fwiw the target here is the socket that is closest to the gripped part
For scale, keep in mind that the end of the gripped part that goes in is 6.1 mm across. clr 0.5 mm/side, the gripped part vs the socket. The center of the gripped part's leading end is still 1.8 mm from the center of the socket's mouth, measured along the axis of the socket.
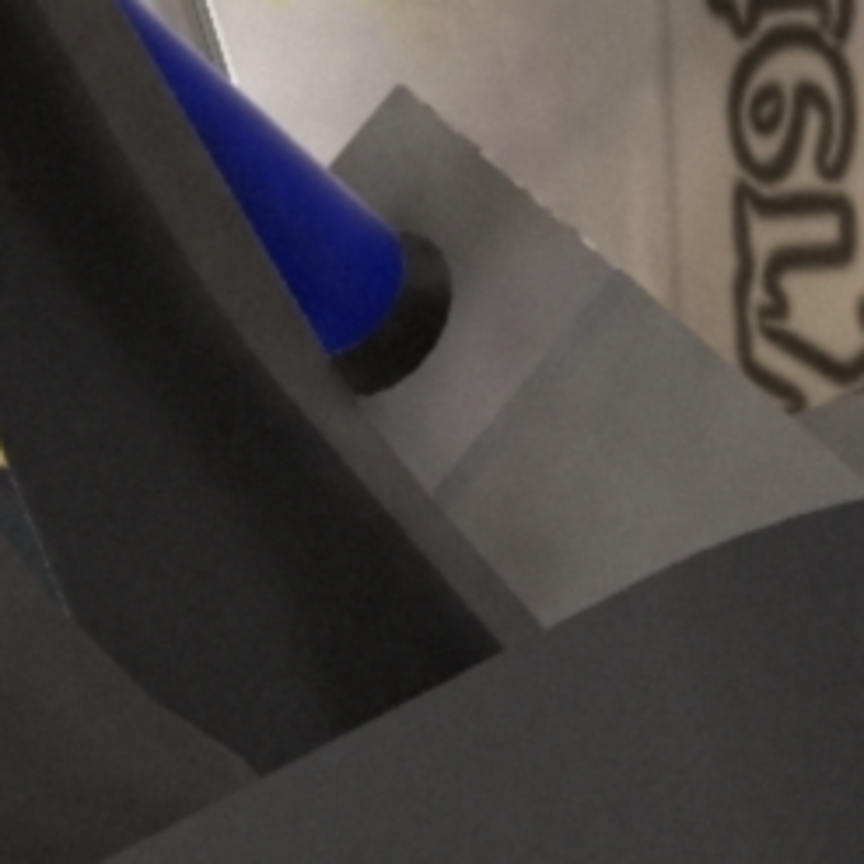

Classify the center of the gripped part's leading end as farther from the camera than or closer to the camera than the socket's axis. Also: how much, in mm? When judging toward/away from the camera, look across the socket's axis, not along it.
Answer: farther, 0.3 mm
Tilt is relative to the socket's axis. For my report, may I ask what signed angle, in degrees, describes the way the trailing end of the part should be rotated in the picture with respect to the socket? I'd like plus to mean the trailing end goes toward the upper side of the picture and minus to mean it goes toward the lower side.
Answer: -2°
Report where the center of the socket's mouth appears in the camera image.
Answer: (376, 312)
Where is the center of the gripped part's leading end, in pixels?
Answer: (345, 290)
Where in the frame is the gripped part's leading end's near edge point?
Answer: (387, 323)
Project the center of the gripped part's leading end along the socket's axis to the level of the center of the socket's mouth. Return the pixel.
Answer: (370, 310)
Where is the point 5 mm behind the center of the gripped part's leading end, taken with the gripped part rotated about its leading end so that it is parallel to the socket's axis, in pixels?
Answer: (274, 233)
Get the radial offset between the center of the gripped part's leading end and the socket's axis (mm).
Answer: 0.3 mm
